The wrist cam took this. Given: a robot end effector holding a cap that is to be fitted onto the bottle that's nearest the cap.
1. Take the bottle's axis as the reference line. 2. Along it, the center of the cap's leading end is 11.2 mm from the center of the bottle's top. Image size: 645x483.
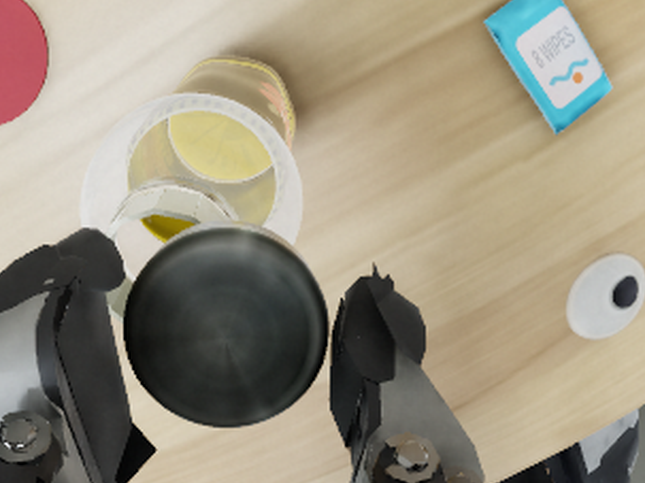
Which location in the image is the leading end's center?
[227, 312]
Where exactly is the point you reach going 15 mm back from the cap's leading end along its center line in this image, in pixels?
[225, 331]
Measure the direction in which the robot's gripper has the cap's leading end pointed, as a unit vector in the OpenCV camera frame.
[-0.01, -0.12, 0.99]
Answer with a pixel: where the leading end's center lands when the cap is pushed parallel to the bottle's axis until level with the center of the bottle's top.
[231, 289]
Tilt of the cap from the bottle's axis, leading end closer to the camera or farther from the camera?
Farther
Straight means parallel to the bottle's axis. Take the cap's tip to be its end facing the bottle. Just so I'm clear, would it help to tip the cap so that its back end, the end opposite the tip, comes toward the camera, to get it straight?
No
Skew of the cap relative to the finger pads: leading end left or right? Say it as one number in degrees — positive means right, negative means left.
0.8
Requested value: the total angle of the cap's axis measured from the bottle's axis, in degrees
15.5 deg
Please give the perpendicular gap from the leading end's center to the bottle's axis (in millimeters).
16.7 mm
